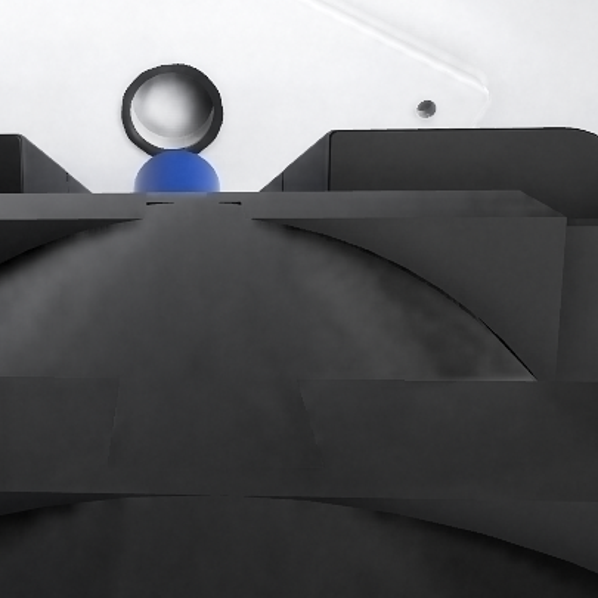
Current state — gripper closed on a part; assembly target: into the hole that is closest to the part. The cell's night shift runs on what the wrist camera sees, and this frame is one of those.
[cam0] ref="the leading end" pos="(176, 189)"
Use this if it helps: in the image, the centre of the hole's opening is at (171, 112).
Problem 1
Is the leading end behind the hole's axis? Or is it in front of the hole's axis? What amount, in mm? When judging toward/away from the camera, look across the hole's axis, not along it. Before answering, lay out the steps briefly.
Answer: Leading end at (176, 189), hole at (171, 112)
Gap along the axis ≈ 25.9 mm
Pushed straight in, it lands at (179, 136)
Its miss has a component of 23.8 px away from the viewer
Scale that way ≈ 4.51 px/mm
Offset = 23.8 / 4.51 = 5.3 mm
Answer: 5.3 mm behind
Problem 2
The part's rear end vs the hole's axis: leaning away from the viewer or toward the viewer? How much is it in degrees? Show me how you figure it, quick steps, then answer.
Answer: If it were straight, the part would be seen about 25° from end-on
It's seen about 25° from end-on
Its rear end leans 25 - 25 = 0°
Answer: 0°
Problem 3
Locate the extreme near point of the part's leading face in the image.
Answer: (179, 149)
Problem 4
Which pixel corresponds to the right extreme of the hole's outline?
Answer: (213, 114)
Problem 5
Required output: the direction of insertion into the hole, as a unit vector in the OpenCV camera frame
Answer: [0.10, -0.45, 0.89]
